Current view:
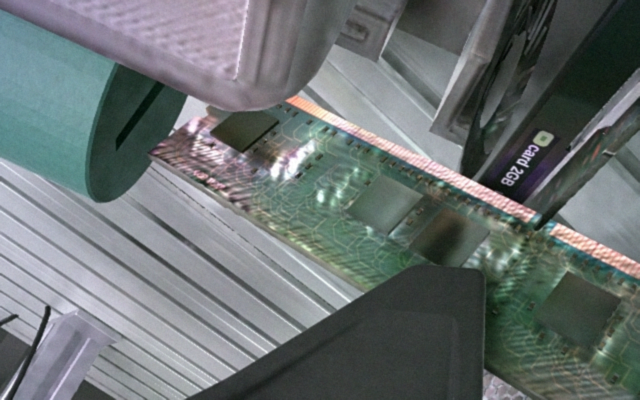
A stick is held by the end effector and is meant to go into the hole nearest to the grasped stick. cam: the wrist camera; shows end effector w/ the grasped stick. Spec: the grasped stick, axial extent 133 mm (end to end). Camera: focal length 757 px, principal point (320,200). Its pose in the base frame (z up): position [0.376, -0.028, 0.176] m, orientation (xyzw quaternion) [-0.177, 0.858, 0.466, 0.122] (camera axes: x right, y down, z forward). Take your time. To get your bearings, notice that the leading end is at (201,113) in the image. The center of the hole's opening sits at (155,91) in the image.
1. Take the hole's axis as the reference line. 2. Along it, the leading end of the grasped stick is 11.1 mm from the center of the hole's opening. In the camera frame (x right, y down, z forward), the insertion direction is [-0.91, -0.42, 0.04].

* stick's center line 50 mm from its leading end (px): (391,219)
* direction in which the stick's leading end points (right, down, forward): [-0.76, -0.44, 0.48]
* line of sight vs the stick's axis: 50 deg
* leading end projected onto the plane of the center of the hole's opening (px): (154,92)

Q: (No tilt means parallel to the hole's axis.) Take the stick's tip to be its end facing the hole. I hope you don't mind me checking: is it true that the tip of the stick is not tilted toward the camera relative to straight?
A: Yes

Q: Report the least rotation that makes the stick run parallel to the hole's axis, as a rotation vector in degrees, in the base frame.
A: [0, -18, -20]

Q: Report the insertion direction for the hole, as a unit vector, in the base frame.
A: [1.00, 0.00, 0.00]

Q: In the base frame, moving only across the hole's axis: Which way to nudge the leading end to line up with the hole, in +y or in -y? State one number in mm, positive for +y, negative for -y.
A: -0.1
